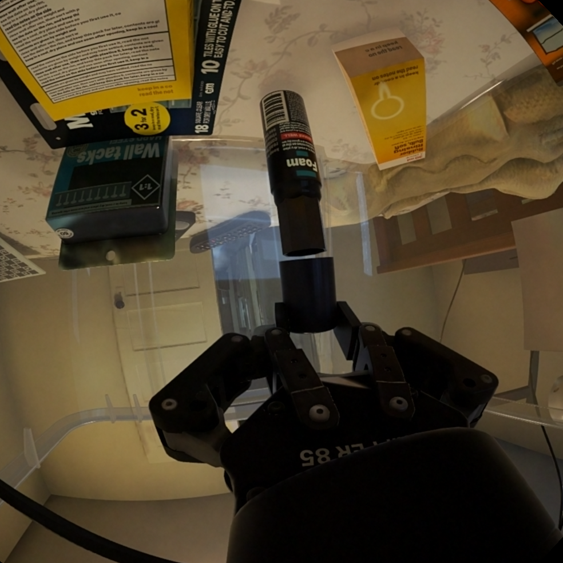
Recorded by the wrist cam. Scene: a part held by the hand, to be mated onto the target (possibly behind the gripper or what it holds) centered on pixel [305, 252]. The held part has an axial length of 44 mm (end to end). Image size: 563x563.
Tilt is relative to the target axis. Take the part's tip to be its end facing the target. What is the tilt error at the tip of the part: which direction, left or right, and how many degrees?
Right, 2.3°
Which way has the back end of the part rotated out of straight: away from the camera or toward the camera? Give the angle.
Away from the camera, 6.1°
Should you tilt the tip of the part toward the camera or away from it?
away
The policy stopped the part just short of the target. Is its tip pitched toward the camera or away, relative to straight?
Its tip is pitched toward the camera.
